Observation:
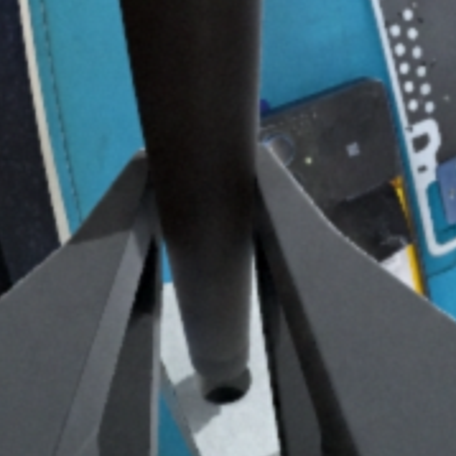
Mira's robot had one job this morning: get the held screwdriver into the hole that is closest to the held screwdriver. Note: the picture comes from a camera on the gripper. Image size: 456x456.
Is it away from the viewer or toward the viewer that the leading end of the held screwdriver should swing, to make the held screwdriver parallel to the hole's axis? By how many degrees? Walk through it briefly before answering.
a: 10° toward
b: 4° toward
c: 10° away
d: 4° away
If it were straight, the held screwdriver would be seen about 24° from end-on
It's seen about 20° from end-on
Its rear end leans 24 - 20 = 4° toward the viewer, so its leading end points away from the viewer
=> b
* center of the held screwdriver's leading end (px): [219, 356]
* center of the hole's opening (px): [222, 378]
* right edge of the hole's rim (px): [251, 375]
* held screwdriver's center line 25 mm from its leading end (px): [216, 323]
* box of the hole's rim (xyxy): [193, 354, 251, 404]
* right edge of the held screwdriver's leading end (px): [249, 353]
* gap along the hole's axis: 19.1 mm
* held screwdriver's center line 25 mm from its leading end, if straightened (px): [215, 316]
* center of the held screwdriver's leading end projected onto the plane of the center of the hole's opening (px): [222, 380]
